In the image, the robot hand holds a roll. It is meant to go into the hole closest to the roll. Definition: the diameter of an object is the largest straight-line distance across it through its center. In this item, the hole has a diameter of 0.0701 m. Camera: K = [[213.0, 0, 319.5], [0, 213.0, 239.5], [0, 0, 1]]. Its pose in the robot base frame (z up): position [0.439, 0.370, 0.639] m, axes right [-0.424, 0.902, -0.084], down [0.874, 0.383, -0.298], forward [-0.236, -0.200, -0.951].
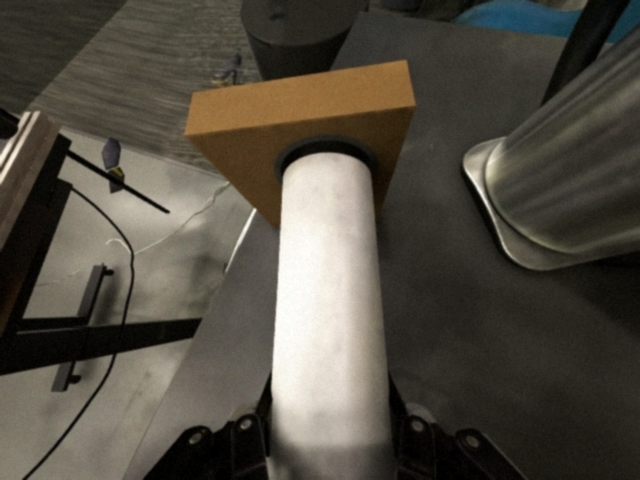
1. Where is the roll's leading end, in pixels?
(326, 181)

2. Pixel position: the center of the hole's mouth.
(325, 174)

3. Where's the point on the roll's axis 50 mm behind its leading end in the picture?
(327, 245)

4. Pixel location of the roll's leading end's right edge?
(370, 180)

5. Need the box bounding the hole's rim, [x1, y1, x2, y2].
[280, 140, 371, 196]

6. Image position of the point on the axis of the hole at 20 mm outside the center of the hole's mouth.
(326, 197)

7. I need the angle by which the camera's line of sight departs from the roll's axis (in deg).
57 degrees

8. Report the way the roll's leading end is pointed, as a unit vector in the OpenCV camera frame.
[0.00, -0.95, 0.30]

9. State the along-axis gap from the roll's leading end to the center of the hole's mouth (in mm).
8 mm

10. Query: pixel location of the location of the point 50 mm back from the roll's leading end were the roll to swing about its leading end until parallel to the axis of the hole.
(329, 245)

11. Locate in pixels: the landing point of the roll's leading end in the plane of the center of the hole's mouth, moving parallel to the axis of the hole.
(326, 172)

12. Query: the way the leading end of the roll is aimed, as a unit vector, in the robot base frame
[-0.90, -0.43, 0.00]

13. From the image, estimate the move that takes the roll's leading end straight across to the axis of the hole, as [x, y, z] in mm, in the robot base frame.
[0.3, -0.5, -2.8]

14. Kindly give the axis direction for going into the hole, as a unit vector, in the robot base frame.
[-0.89, -0.45, 0.00]

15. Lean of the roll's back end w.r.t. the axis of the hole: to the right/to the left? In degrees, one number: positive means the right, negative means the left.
-1

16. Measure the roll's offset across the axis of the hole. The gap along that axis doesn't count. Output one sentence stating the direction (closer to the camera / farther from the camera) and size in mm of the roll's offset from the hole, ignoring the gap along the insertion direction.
The roll is 3 mm closer to the camera.

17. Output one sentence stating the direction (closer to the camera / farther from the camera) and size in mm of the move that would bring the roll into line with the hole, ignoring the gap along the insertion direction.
Move it 3 mm farther from the camera.

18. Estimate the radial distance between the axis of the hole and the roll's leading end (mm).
3 mm
